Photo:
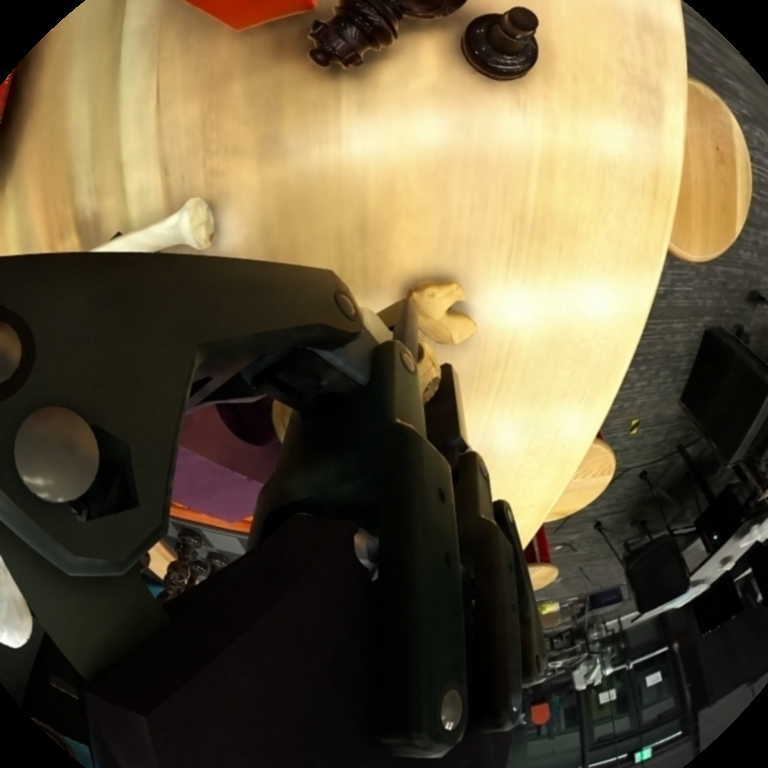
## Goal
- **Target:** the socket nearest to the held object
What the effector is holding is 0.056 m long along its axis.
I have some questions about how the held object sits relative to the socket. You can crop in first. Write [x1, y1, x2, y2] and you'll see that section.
[150, 300, 460, 610]
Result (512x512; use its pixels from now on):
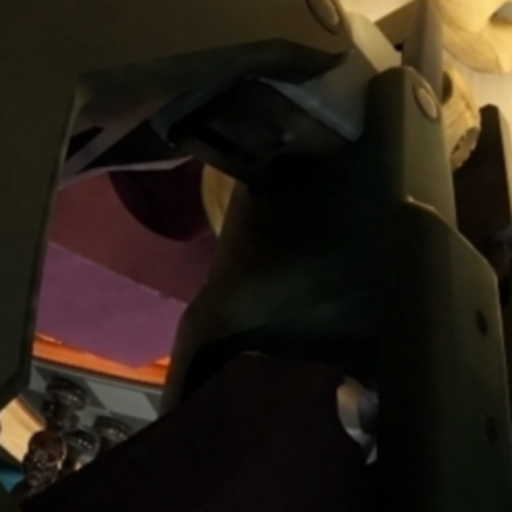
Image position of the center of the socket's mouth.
(170, 171)
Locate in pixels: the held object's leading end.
(247, 214)
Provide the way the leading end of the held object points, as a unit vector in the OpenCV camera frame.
[-0.83, 0.47, 0.31]
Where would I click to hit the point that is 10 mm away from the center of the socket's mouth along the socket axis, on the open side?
(197, 151)
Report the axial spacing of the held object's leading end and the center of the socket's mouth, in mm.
7.8 mm
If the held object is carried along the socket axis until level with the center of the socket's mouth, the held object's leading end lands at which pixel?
(225, 226)
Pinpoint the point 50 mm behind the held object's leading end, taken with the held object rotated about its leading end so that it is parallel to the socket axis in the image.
(436, 108)
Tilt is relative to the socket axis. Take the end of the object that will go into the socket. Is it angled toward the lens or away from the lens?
Toward the lens
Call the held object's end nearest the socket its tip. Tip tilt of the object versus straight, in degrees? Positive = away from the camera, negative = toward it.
-4°
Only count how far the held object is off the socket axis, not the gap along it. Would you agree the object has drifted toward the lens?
No
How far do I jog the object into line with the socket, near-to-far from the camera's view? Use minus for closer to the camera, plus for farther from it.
-6.1 mm
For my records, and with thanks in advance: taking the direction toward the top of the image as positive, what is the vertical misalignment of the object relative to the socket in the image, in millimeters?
-17.4 mm
